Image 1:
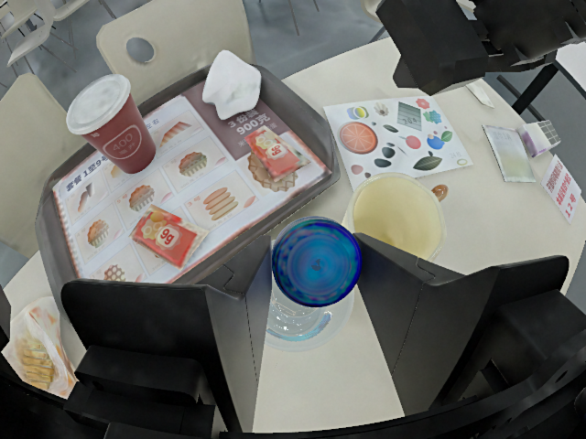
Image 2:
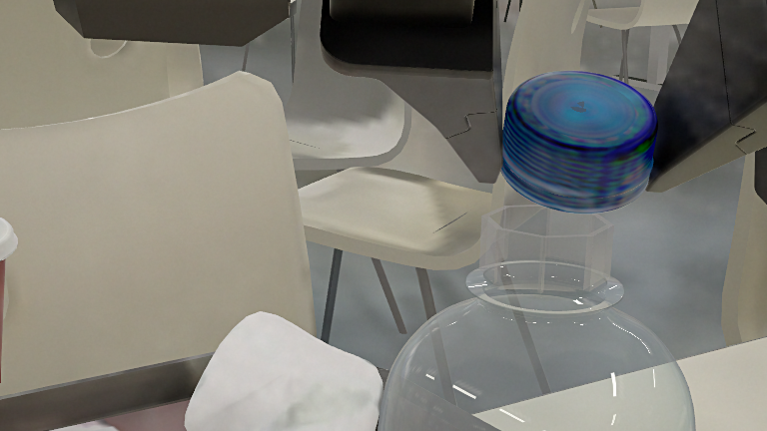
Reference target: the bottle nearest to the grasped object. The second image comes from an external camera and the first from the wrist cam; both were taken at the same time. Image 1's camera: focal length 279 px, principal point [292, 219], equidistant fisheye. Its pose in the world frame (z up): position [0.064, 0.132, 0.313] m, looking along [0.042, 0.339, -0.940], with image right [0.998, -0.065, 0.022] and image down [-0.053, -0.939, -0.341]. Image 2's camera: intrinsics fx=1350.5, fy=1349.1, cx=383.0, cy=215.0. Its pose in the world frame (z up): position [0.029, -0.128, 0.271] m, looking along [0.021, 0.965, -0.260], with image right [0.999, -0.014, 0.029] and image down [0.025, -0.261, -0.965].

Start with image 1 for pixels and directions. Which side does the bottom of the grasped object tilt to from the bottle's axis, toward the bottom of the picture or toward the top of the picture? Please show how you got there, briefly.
Bottom at [312, 257]
10 mm back along its center line: [316, 262]
If it were straight, that would be at [315, 251]
The difference has a component of 10.9 px toward the bottom of the picture
At about 2.72 px/mm, that's 10.9 / 2.72 = 4.0 mm
Its tail end leans asin(4.0 / 10) = 24° that way, so its bottom points toward the top of the picture
Final answer: up
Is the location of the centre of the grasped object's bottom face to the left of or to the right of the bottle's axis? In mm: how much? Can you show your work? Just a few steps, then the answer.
Bottom at [312, 257], bottle at [297, 282]
Gap along the axis ≈ 9.4 mm
Pushed straight on, it lands at [310, 261]
Its miss has a component of 13.1 px right
Scale that way ≈ 2.37 px/mm
Offset = 13.1 / 2.37 = 5.5 mm
Final answer: right, 5.5 mm
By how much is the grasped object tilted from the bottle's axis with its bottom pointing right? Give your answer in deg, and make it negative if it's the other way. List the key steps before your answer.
Bottom at [312, 257]
10 mm back along its center line: [316, 262]
If it were straight, that would be at [315, 251]
The difference has a component of 1.2 px right
At about 2.78 px/mm, that's 1.2 / 2.78 = 0.4 mm
Its tail end leans asin(0.4 / 10) = 2° that way, so its bottom points left
Final answer: -2
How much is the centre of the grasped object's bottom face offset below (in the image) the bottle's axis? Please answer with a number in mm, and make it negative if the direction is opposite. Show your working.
Bottom at [312, 257], bottle at [297, 282]
Gap along the axis ≈ 9.4 mm
Pushed straight on, it lands at [310, 261]
Its miss has a component of 20.8 px toward the top of the picture
Scale that way ≈ 2.33 px/mm
Offset = 20.8 / 2.33 = 8.9 mm
Final answer: -8.9
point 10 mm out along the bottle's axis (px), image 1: [299, 279]
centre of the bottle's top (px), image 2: [547, 220]
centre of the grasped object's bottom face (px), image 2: [573, 168]
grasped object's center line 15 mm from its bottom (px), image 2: [582, 110]
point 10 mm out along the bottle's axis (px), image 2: [550, 174]
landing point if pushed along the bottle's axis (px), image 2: [570, 210]
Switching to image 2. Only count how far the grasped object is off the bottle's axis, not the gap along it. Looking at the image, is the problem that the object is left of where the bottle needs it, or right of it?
It's right of it.
